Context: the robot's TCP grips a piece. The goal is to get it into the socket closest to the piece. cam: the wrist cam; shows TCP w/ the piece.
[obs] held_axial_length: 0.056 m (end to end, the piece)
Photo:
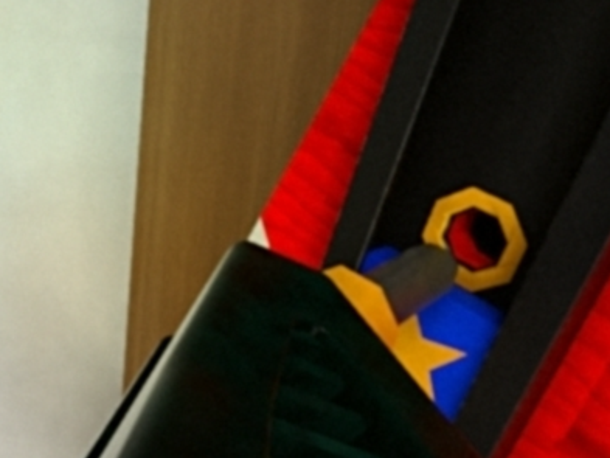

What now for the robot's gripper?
Swing the piece's back end 8° up in the image, pivoting on its leading end. Move the piece 2.6 mm up in the image and 2.3 mm closer to the camera. Then slide it straight in.
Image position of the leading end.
(437, 264)
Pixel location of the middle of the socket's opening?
(471, 239)
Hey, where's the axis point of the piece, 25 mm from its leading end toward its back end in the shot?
(363, 309)
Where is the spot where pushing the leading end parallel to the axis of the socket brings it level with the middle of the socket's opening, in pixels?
(465, 256)
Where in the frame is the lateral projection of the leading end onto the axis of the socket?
(444, 247)
